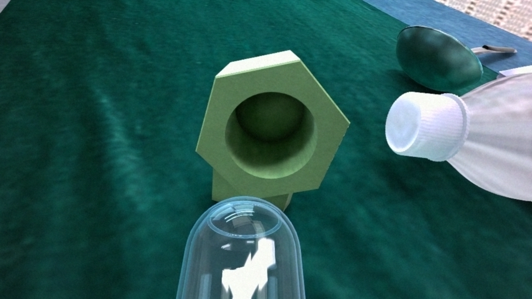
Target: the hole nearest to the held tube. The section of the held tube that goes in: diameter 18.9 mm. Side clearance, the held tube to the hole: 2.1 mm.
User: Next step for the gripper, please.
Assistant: Tilt the held tube's tail end 25° nearer to the camera, pivoting on its leading end. Move the held tube 4.9 mm to the right and 5.5 mm nearer to the camera. Then guide it straight in.
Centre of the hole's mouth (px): [271, 138]
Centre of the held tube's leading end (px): [245, 204]
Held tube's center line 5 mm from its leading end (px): [244, 228]
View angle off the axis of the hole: 21°
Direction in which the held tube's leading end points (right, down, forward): [-0.01, -0.75, 0.66]
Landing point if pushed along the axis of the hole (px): [250, 157]
